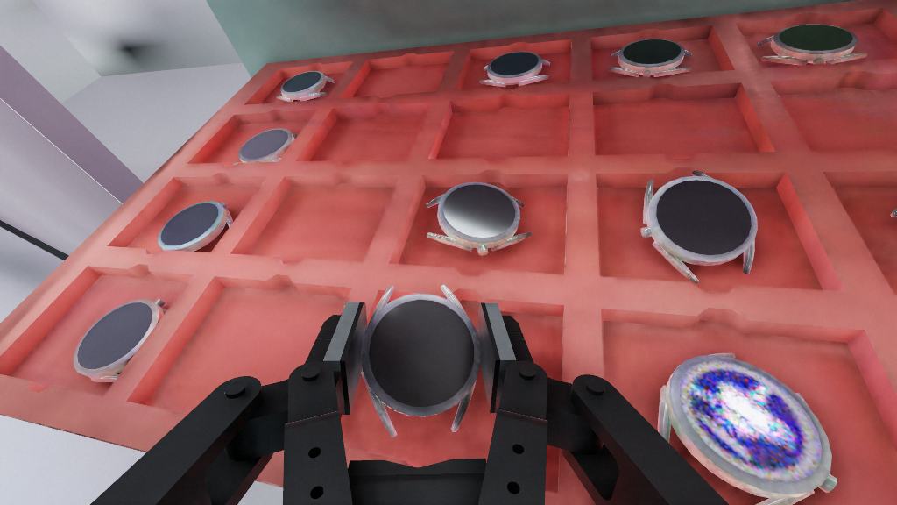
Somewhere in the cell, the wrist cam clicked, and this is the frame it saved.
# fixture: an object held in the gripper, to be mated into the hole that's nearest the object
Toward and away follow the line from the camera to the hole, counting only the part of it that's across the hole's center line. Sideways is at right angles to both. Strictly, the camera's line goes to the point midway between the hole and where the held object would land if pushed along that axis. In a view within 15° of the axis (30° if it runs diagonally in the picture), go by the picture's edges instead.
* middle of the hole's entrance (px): (449, 369)
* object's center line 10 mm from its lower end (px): (422, 350)
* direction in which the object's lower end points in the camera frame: [-0.15, 0.42, 0.89]
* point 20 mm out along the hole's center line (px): (440, 349)
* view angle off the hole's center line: 24 degrees
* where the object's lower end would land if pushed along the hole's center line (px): (427, 367)

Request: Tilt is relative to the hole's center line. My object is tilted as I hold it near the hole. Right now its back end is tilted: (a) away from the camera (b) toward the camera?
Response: b

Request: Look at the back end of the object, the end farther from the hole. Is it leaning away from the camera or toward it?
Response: Toward it

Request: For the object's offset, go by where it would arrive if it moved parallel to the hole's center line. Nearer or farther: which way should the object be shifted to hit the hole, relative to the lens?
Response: Nearer

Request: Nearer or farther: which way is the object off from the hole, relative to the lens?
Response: Farther
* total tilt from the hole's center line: 24 degrees
